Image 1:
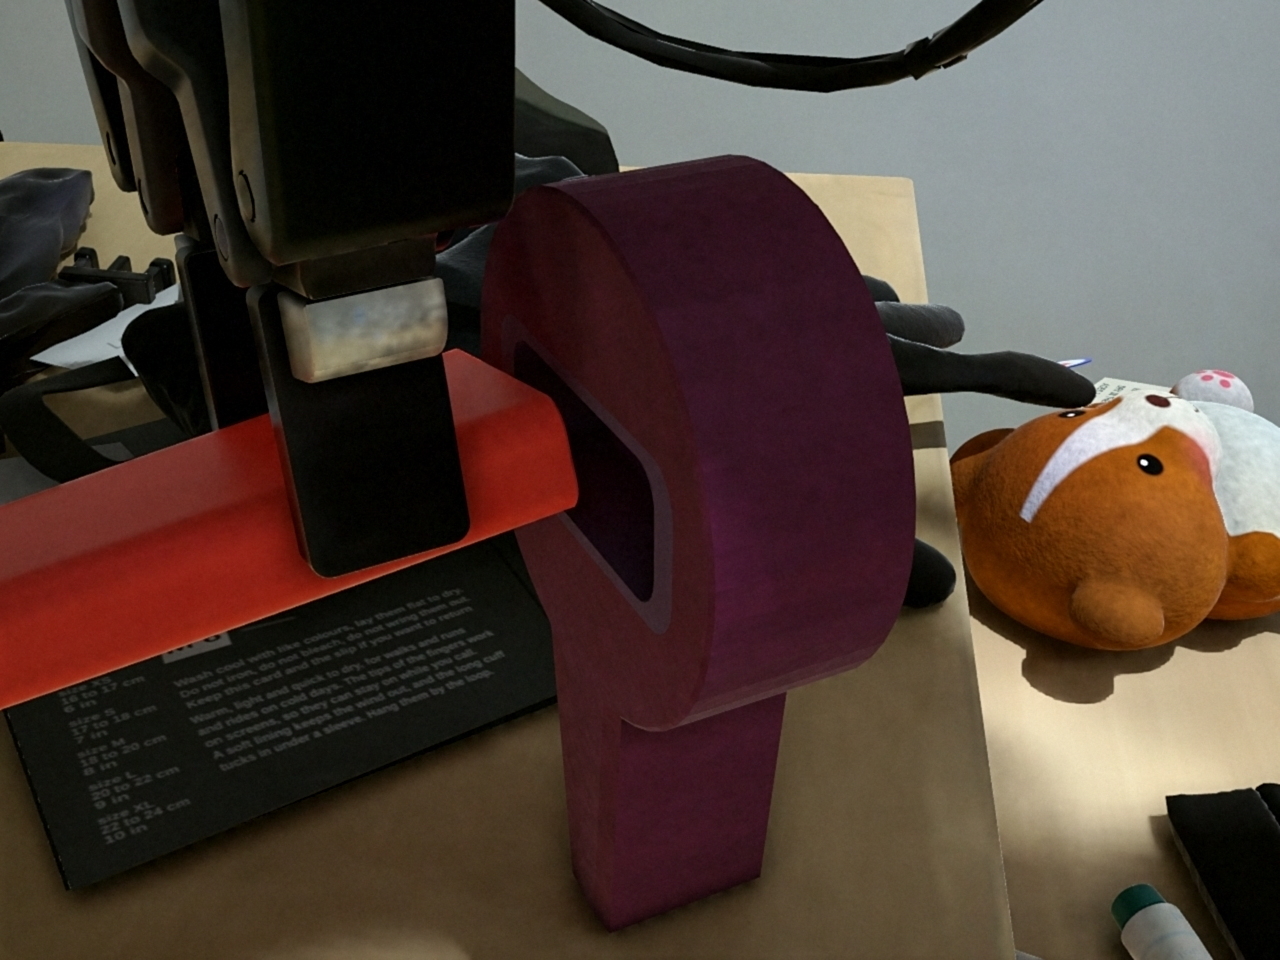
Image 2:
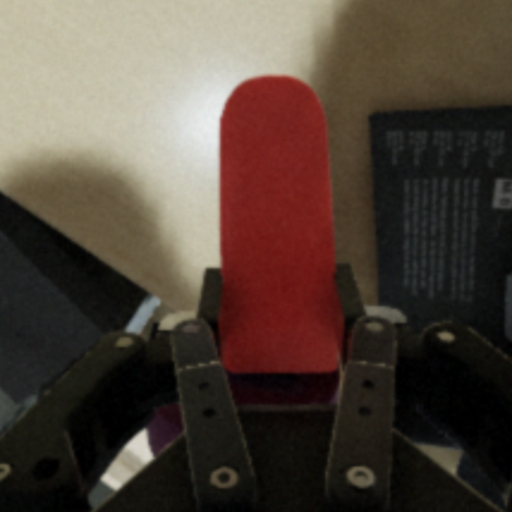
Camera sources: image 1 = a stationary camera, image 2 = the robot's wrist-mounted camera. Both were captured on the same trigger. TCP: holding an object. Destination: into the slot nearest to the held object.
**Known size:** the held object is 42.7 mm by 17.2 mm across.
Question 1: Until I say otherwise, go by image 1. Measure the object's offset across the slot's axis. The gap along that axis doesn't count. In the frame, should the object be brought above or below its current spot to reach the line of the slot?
Below
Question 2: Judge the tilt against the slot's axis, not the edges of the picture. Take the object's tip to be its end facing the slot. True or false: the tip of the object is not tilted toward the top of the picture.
False
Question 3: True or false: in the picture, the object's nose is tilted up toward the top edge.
True
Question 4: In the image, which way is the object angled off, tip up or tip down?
Tip up
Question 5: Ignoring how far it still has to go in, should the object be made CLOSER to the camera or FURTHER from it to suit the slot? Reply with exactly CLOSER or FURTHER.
CLOSER
